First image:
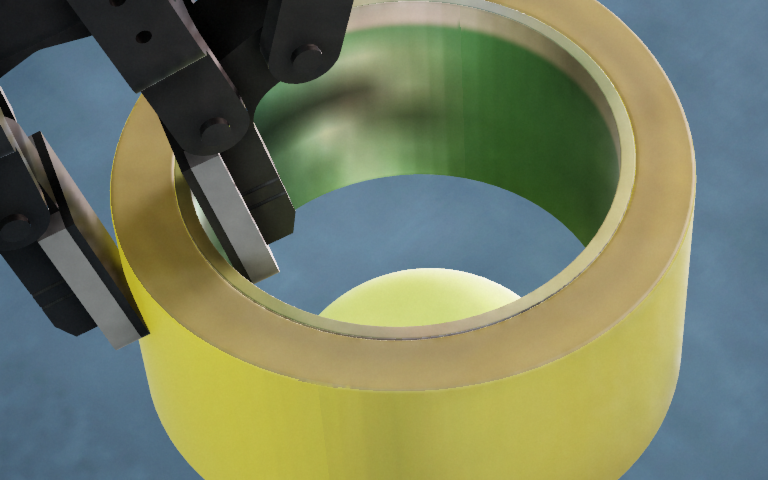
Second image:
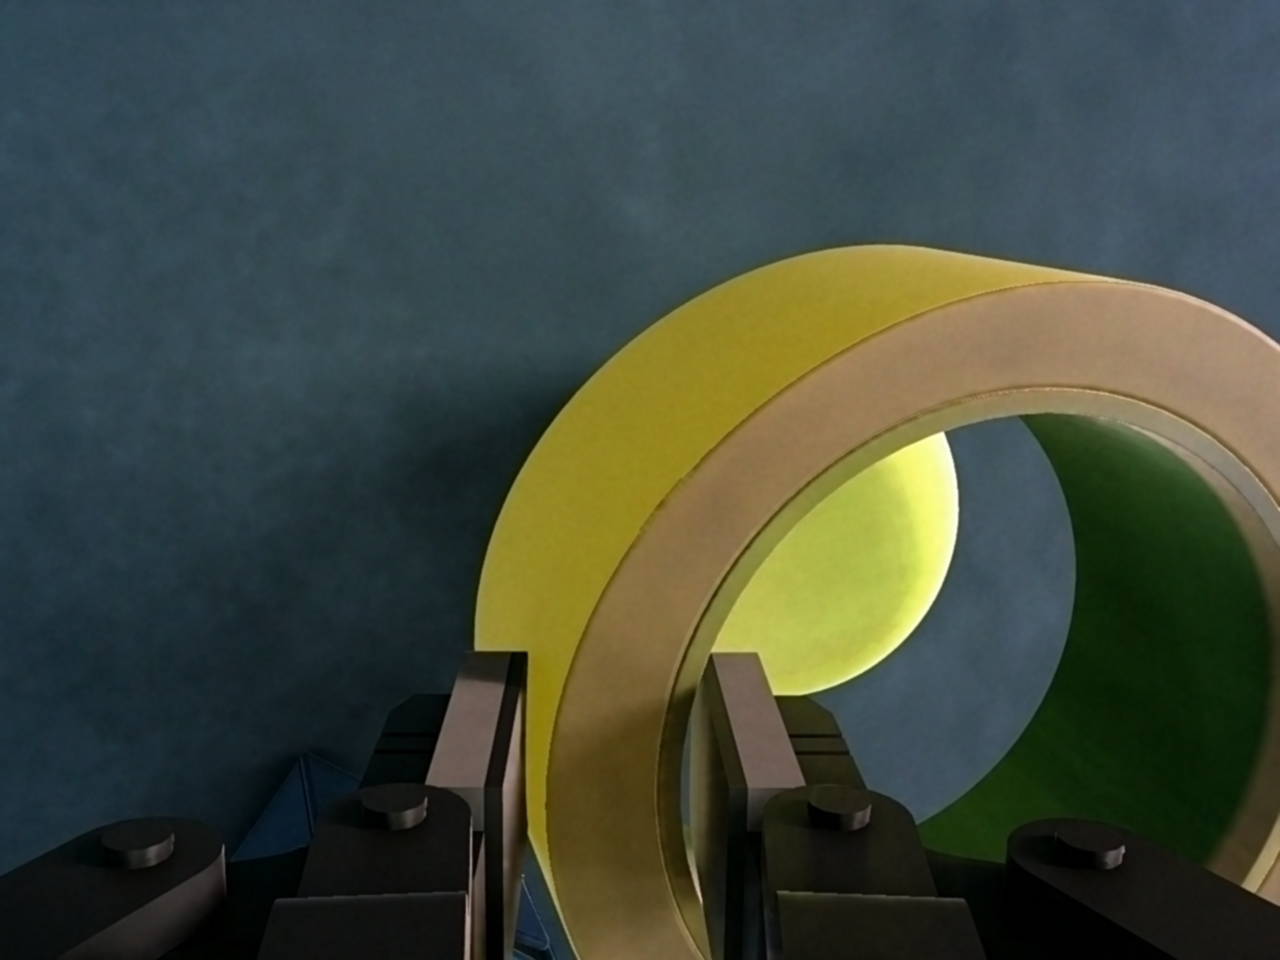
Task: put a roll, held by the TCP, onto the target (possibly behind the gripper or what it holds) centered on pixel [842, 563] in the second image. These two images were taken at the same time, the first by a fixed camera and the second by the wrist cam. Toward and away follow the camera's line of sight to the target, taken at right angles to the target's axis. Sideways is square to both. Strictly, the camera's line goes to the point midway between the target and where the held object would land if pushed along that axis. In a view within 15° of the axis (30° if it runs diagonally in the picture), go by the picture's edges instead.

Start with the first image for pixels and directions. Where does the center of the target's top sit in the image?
(432, 333)

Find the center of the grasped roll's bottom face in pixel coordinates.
(414, 322)

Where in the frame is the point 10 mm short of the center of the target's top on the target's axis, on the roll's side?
(433, 302)

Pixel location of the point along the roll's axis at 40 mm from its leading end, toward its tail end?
(405, 186)

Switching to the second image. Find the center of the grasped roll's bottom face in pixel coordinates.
(838, 608)

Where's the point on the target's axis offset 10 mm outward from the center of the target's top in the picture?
(872, 585)

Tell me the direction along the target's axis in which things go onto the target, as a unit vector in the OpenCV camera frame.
[-0.29, -0.25, 0.92]

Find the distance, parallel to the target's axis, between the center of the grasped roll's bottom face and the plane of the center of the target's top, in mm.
9.9 mm

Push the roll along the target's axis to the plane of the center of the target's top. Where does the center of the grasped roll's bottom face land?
(810, 585)

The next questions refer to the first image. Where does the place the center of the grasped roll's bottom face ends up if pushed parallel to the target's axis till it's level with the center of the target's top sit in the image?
(414, 352)

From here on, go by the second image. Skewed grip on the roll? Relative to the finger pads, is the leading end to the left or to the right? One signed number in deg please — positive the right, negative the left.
-13.1

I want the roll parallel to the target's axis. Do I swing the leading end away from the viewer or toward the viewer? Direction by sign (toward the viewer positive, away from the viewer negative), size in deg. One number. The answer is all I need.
+2.8

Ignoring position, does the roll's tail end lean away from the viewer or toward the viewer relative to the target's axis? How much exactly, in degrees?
toward, 2.8 degrees

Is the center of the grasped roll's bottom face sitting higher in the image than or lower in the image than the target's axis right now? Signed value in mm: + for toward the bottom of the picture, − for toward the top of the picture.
+5.5

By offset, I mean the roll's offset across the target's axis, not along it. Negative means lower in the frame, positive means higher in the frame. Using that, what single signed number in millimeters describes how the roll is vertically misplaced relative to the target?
-5.5 mm

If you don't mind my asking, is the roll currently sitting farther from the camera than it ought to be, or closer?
closer

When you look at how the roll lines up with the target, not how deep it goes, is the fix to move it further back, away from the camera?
Yes

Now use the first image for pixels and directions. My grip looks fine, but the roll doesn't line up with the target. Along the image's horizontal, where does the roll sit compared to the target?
To the left of it.

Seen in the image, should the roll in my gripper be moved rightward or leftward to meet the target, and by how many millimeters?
Rightward, 3.5 mm

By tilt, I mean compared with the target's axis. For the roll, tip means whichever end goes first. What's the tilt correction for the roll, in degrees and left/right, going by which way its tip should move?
2.8° left
